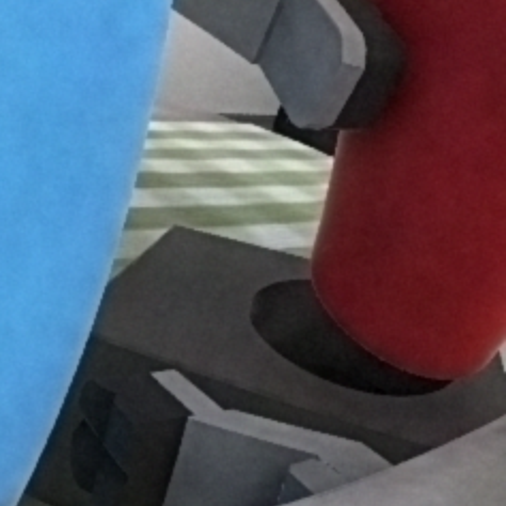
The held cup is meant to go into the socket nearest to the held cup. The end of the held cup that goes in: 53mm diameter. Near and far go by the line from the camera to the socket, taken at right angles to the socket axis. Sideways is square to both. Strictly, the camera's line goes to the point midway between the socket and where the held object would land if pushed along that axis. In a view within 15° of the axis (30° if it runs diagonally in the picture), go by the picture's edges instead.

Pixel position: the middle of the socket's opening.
(357, 329)
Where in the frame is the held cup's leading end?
(402, 303)
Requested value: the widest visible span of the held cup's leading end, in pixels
205 px
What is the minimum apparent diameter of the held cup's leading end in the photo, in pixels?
111 px
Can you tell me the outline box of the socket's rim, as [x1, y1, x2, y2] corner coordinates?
[249, 278, 460, 395]
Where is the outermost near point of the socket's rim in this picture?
(334, 383)
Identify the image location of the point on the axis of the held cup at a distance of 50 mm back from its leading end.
(496, 65)
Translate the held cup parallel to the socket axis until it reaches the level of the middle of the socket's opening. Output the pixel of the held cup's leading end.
(385, 352)
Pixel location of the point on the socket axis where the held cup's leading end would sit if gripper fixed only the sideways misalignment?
(372, 282)
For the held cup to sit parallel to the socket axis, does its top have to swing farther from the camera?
yes
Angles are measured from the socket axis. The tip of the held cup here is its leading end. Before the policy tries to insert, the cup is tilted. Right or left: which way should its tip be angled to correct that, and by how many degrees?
Right, 10 degrees
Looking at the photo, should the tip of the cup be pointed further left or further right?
It should be pointed further right.
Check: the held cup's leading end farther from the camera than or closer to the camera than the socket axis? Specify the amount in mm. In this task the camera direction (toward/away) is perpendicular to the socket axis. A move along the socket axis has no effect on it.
closer, 6.7 mm
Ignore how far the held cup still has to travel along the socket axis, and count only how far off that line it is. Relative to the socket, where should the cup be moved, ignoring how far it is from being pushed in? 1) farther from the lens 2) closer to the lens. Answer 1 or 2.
1
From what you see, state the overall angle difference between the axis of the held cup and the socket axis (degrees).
13°
